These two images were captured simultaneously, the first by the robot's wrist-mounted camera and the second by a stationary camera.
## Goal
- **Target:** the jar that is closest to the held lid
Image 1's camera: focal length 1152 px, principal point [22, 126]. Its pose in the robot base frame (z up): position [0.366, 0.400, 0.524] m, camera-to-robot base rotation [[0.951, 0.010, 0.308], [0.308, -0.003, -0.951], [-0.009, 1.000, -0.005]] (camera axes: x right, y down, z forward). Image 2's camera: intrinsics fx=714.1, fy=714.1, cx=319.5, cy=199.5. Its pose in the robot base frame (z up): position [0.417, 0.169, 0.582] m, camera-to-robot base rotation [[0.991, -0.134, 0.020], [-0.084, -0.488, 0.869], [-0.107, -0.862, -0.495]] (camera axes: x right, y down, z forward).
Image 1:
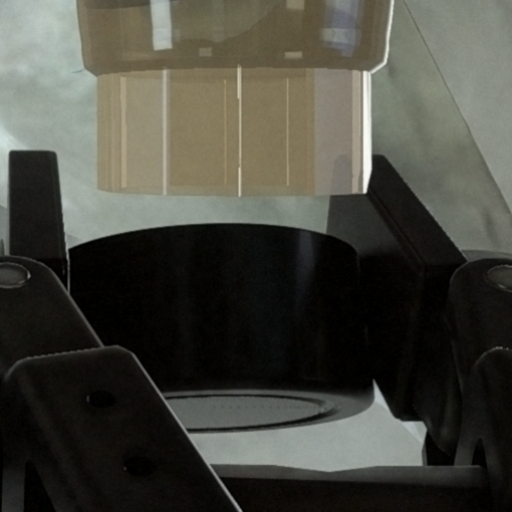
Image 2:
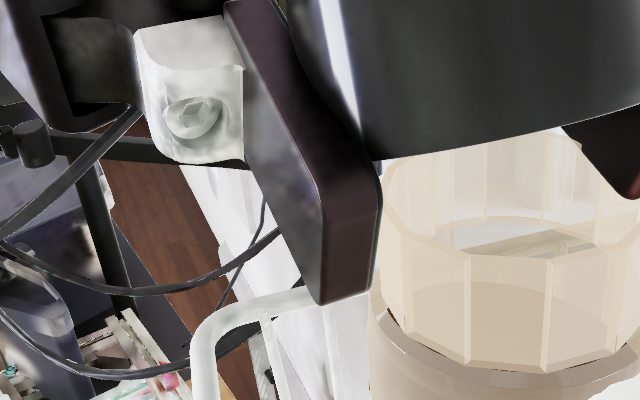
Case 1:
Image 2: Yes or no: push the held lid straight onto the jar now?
No. Swing the held lid's tail end 11.6 degrees right and 18.5 degrees to the near side, pivoting on its leading end. Move the held lid 3.4 mm right and 2.9 mm to the far side. Then push it straight on.
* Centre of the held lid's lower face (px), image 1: [198, 267]
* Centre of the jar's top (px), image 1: [231, 191]
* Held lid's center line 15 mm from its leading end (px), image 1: [205, 374]
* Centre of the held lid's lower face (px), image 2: [486, 121]
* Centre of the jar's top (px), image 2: [511, 185]
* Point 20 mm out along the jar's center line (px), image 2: [515, 45]
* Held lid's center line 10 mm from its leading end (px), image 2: [471, 44]
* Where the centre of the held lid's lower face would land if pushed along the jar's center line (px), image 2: [485, 195]
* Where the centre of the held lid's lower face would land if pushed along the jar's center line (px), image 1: [199, 191]
